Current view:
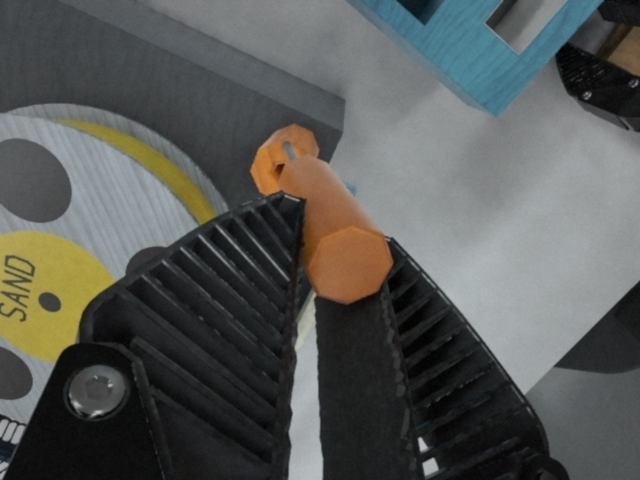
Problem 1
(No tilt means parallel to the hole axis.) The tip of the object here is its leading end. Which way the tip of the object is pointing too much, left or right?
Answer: It points too much to the left.
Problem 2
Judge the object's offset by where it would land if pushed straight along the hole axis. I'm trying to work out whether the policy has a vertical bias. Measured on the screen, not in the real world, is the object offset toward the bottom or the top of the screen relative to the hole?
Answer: Top
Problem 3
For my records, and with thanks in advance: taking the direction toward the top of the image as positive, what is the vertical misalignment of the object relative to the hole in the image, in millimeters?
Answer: +10.9 mm
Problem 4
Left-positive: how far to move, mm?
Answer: 2.7 mm
